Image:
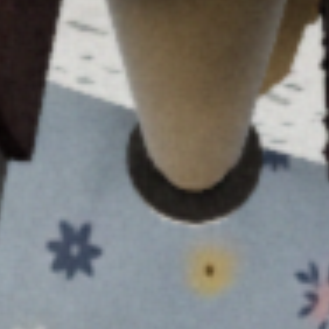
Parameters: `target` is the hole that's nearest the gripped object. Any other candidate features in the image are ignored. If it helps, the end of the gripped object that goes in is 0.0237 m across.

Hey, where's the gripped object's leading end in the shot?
(194, 158)

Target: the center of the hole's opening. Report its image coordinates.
(194, 156)

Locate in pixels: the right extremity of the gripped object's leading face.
(230, 157)

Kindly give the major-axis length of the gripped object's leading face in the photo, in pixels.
71

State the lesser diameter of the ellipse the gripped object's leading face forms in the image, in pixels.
66

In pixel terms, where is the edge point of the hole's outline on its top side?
(194, 119)

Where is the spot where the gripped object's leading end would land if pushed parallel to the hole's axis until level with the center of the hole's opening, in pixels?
(194, 158)

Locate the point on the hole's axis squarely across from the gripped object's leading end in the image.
(194, 155)

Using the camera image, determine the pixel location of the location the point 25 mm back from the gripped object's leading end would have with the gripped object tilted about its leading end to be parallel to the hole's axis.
(195, 145)

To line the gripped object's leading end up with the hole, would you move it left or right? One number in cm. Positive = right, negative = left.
0.0

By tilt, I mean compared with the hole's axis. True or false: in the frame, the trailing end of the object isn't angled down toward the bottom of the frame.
True

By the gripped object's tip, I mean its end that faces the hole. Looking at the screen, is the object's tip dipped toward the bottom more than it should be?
Yes

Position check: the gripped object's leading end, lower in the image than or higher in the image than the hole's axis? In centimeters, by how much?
0.1 cm lower
